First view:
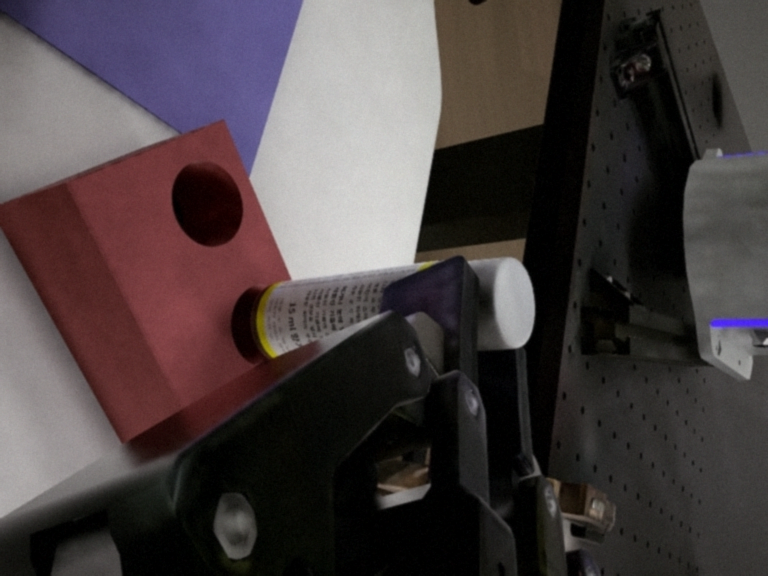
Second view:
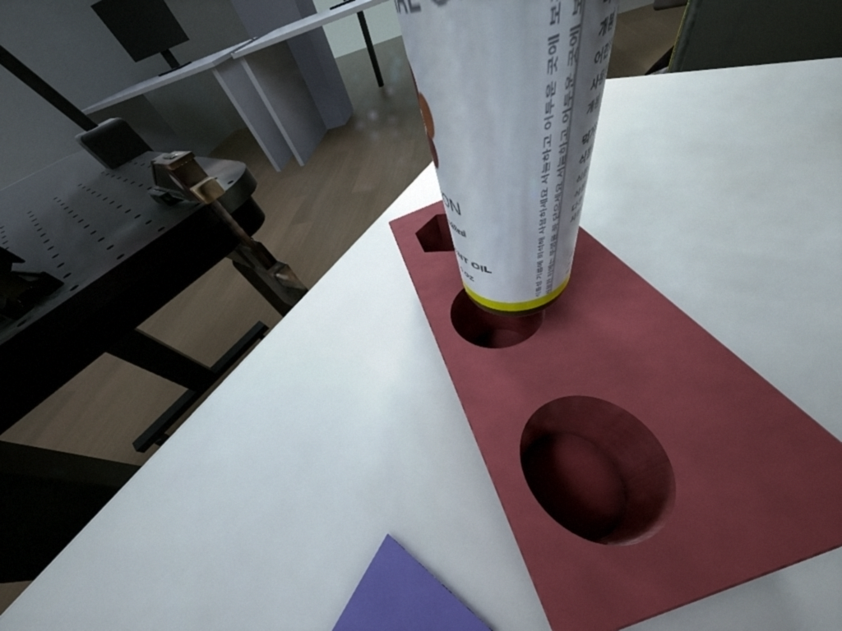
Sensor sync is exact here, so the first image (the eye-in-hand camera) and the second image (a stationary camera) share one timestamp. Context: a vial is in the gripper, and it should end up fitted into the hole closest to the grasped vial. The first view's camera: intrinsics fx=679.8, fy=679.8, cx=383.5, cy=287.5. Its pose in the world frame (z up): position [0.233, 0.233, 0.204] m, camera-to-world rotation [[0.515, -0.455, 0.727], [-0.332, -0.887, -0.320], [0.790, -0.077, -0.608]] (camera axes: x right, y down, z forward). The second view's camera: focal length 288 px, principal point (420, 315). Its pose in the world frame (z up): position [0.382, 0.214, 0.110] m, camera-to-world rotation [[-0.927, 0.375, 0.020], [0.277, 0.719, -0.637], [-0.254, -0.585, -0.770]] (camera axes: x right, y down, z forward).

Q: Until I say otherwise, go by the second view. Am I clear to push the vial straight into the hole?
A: No. Move the vial 4.8 mm to the left and 0.7 mm away from the viewer. Then slide it straight in.
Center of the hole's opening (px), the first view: (263, 325)
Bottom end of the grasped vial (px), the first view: (278, 322)
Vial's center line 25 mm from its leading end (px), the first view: (342, 317)
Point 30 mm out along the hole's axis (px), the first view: (334, 320)
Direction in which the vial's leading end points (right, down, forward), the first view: [-0.79, 0.08, 0.60]
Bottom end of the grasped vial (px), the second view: (513, 280)
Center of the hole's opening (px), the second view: (495, 308)
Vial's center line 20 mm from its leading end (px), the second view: (512, 209)
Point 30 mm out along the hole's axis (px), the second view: (487, 219)
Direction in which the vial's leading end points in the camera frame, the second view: [0.26, 0.58, 0.77]
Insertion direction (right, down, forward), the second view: [0.25, 0.59, 0.77]
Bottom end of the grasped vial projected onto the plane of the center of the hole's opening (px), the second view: (513, 309)
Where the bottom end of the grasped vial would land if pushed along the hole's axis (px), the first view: (251, 324)
